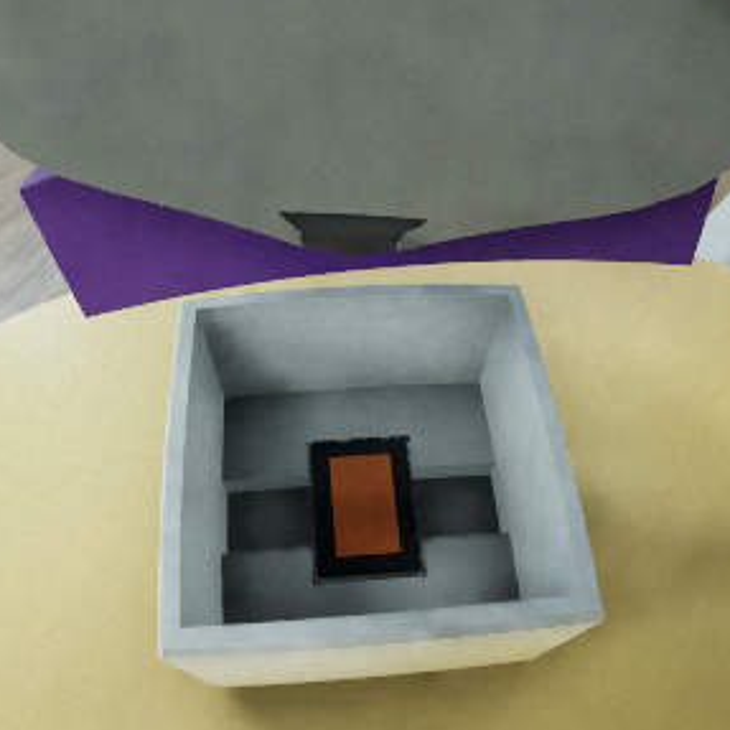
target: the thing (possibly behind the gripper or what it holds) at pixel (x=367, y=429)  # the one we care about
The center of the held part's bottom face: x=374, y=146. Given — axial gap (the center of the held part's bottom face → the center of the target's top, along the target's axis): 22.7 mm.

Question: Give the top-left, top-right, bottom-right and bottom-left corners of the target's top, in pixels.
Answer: x=178, y=297, x=522, y=281, x=609, y=615, x=154, y=655
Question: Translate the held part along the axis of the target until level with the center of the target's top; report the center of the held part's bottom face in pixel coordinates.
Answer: x=368, y=257
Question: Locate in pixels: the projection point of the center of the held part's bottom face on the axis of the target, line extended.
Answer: x=374, y=318
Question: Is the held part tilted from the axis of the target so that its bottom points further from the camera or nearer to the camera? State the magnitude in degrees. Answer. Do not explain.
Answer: Nearer, 8 degrees
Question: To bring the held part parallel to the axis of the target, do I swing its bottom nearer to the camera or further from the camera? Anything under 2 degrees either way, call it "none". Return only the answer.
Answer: Further
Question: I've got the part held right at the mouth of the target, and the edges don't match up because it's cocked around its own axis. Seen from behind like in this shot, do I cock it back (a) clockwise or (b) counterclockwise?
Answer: b
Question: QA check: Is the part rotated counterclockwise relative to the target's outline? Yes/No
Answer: No
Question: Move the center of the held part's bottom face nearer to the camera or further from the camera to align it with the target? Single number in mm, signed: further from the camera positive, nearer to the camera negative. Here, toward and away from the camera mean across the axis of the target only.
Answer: -34.8
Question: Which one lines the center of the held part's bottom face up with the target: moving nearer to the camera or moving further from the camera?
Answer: Nearer
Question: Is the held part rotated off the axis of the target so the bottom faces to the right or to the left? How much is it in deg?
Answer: Right, 8 degrees
